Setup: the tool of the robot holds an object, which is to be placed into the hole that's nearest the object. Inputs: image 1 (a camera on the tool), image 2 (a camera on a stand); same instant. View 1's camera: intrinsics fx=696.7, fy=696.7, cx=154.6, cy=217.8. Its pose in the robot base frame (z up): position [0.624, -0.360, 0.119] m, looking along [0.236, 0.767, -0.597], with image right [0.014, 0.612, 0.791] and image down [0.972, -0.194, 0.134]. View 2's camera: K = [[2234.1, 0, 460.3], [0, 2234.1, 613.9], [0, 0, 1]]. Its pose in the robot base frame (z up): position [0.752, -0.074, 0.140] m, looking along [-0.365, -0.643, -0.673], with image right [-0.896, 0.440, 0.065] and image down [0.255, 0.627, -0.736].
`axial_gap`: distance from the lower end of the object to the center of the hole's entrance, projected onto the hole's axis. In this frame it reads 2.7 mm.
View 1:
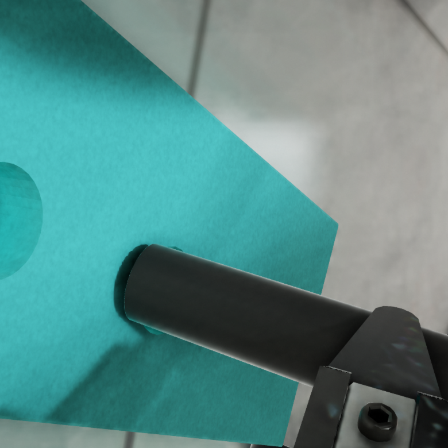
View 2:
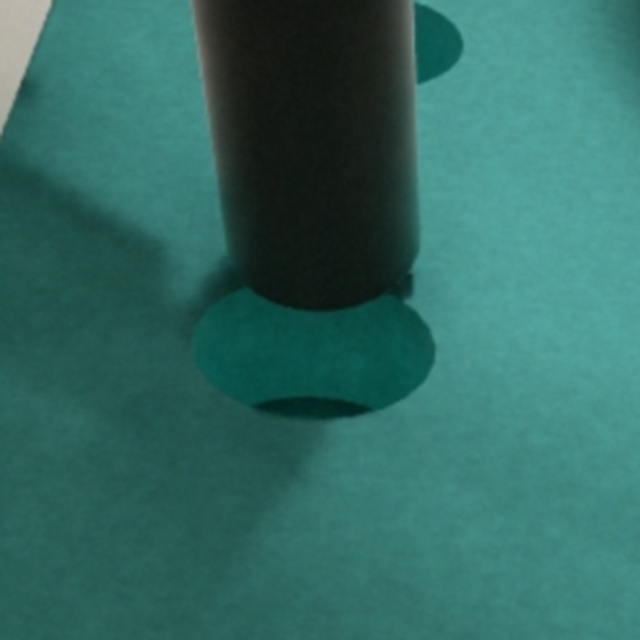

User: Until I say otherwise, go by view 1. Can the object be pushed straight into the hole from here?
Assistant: Not yet. Tilt the object's rear end 5° toward the top of the picture and 14° to the near side, pivoting on its leading end. Move the object 13.5 mm to the far side. Then push it straight in.
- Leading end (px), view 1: x=144, y=281
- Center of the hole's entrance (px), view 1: x=166, y=290
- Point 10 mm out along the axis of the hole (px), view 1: x=199, y=298
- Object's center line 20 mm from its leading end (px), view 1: x=222, y=308
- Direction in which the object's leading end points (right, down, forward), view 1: [-0.88, -0.26, 0.40]
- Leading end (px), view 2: x=323, y=239
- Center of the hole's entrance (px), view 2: x=314, y=345
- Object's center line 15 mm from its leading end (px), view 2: x=313, y=123
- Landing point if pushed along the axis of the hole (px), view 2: x=323, y=263
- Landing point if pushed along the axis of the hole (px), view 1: x=135, y=279
